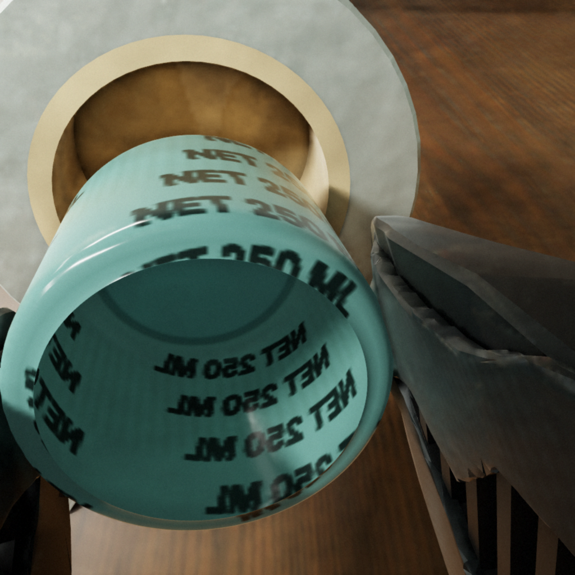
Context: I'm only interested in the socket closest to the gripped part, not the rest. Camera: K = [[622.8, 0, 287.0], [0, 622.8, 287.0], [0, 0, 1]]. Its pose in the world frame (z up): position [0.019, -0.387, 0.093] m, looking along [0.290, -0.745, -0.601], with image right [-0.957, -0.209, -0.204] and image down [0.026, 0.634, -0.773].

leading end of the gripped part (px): (197, 256)
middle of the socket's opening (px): (194, 199)
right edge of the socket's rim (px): (327, 202)
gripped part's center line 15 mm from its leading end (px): (201, 321)
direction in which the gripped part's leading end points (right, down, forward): [-0.16, -0.48, 0.86]
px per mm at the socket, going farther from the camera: 7.0
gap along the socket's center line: 6 mm
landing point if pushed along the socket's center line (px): (197, 229)
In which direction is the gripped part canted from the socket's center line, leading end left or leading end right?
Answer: left
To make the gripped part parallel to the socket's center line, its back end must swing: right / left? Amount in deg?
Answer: 2° left
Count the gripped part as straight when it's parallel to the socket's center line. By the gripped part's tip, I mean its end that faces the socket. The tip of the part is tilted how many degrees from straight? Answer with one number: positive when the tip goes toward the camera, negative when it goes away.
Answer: -7°
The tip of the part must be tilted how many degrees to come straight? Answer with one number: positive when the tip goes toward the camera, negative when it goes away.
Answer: +7°
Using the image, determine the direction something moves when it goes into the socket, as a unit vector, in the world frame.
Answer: [0.33, -0.94, 0.00]
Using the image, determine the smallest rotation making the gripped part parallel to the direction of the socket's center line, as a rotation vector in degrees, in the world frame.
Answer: [-6, -2, -4]
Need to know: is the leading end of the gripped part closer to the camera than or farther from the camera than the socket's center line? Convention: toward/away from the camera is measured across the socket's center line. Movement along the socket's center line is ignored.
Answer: farther
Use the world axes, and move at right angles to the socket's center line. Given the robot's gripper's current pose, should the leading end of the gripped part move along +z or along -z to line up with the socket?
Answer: +z
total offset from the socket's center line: 4 mm
